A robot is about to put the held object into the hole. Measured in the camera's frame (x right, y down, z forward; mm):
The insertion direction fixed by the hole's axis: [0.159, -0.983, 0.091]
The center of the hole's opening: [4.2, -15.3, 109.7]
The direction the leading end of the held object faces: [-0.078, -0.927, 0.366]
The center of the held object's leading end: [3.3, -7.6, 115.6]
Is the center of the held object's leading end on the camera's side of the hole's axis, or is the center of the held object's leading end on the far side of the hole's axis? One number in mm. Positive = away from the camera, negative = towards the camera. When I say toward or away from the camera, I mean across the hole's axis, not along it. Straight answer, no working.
6.6

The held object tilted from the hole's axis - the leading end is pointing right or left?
Left

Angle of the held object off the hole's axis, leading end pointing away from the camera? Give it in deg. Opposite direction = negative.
17
